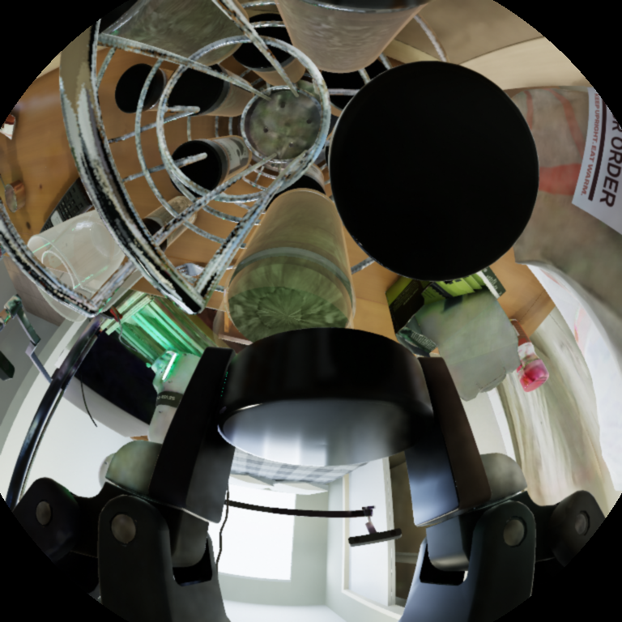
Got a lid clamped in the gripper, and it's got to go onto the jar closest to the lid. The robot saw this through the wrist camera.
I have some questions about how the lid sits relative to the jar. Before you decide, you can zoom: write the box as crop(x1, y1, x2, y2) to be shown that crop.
crop(130, 210, 460, 540)
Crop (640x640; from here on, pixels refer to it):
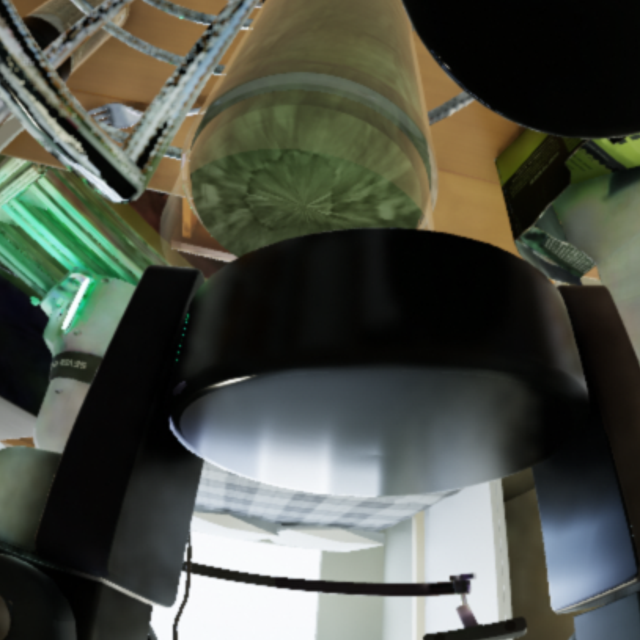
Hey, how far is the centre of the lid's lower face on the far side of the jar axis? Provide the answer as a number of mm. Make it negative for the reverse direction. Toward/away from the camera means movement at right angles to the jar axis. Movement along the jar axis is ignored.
-1.4
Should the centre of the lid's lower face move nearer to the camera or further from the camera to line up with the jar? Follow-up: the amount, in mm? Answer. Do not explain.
1.4 mm further
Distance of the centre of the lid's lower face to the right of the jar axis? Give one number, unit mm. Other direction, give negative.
11.4
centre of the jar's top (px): (304, 206)
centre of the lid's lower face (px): (376, 357)
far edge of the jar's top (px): (303, 279)
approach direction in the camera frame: [0.04, -0.66, 0.75]
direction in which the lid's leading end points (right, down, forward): [0.03, -0.67, 0.74]
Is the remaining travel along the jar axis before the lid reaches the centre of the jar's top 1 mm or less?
no
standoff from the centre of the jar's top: 26.9 mm
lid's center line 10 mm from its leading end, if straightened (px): (376, 435)
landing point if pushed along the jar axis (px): (376, 205)
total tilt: 1°
